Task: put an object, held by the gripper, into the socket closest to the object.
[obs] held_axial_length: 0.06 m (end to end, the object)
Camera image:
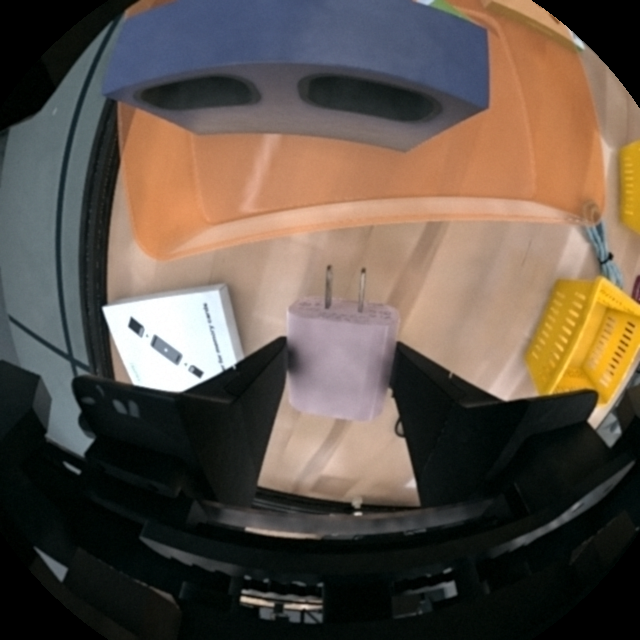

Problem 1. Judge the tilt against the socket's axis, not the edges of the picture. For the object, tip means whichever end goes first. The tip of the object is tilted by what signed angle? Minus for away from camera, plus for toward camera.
-3°

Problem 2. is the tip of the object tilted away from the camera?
yes

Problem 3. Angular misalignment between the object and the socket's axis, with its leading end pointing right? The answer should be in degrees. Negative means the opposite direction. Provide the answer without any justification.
-6

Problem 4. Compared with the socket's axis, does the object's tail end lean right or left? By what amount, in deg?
Right, 6°

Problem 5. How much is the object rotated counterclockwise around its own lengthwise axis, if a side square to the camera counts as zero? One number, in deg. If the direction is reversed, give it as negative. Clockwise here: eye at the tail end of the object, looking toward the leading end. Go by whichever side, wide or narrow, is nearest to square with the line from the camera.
6

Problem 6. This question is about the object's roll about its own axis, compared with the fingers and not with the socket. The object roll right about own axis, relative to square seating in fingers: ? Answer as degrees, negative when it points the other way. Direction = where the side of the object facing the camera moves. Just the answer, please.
-11

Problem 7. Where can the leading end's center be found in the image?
x=346, y=266

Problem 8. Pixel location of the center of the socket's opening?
x=369, y=100

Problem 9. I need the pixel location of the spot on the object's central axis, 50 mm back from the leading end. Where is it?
x=338, y=381

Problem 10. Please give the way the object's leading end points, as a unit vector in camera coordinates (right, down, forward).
[0.04, -0.94, -0.35]

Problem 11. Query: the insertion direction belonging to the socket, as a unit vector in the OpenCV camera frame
[0.13, -0.90, -0.41]

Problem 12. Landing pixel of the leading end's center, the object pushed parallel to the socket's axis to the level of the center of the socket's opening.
x=371, y=100

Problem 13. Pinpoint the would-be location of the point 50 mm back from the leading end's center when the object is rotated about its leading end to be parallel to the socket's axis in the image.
x=328, y=376

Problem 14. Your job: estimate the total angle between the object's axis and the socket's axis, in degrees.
7°
